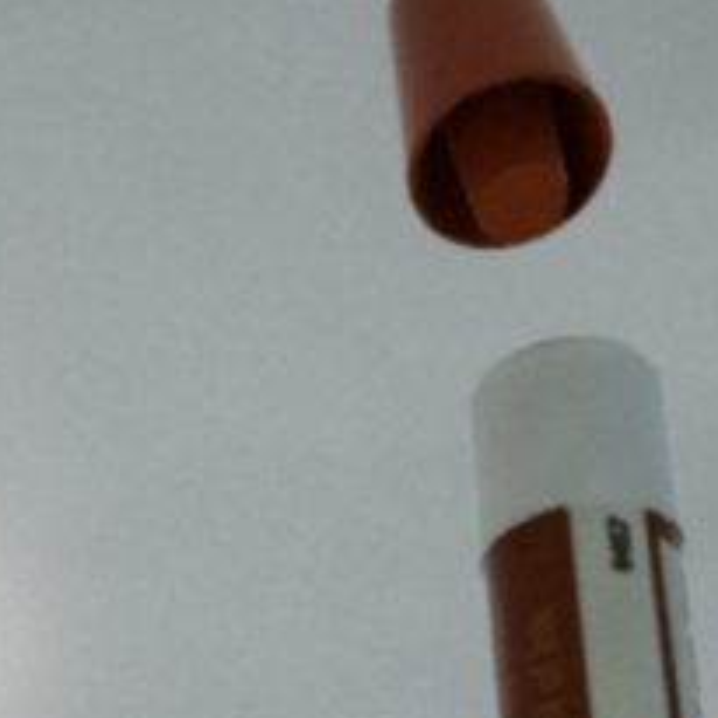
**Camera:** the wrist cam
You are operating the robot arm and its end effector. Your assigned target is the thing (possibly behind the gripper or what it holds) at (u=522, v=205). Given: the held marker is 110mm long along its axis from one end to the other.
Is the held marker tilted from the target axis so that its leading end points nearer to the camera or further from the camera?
nearer
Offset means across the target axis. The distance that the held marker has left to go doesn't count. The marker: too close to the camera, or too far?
Too far
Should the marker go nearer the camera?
Yes
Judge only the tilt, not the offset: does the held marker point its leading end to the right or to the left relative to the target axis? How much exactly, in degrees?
right, 9°
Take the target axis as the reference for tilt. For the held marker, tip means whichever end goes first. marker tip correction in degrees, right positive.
-9
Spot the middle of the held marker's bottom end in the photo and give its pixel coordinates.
(564, 396)
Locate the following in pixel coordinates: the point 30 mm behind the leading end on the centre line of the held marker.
(596, 693)
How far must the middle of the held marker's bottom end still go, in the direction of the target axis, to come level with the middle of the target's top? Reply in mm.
15.8 mm
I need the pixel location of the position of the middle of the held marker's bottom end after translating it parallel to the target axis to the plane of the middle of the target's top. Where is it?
(528, 275)
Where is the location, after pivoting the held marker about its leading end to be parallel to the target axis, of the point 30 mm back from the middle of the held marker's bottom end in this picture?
(641, 655)
